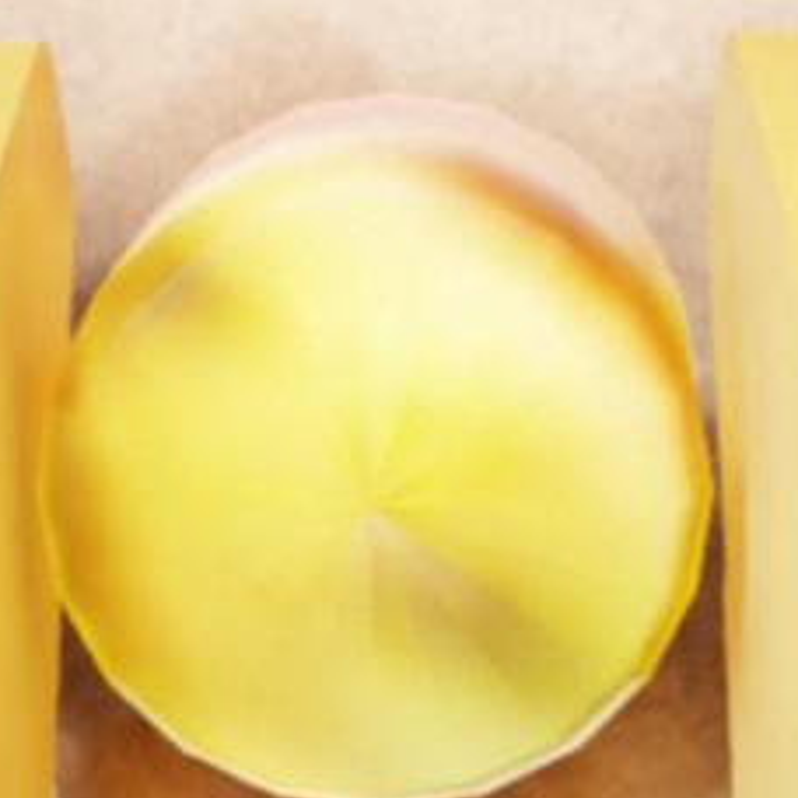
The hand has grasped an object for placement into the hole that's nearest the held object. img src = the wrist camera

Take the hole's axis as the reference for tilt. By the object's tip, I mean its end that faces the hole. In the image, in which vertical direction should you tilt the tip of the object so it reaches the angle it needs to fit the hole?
Down
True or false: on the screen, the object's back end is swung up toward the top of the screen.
False
